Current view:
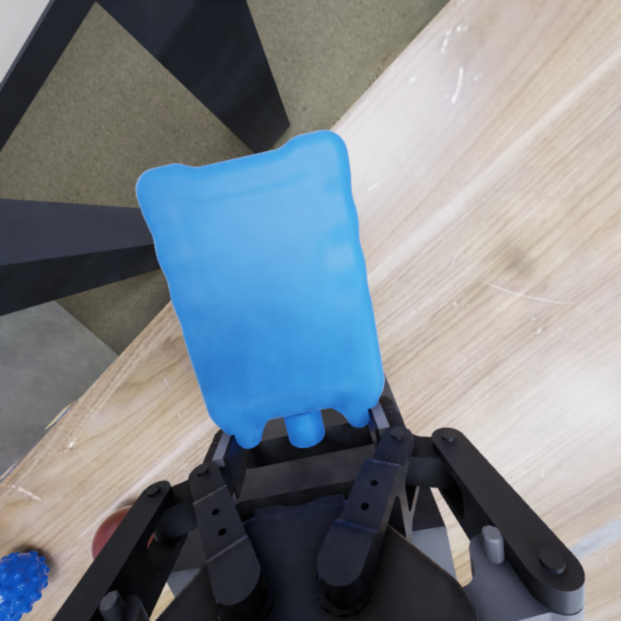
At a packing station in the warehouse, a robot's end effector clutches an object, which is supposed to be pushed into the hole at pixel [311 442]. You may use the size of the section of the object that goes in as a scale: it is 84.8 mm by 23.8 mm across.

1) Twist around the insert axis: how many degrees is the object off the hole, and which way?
3°, counterclockwise

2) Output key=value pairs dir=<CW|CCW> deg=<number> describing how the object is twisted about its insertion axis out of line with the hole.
dir=CCW deg=3

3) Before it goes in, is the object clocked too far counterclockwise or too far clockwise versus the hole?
counterclockwise

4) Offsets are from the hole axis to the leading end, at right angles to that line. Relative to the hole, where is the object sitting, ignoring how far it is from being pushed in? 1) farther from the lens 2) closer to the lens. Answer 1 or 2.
2

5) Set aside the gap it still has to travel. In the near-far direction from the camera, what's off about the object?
It's too near the camera.

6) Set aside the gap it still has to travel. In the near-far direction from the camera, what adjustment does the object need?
Move it farther from the camera.

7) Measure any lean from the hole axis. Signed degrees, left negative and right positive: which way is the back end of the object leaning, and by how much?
+4°
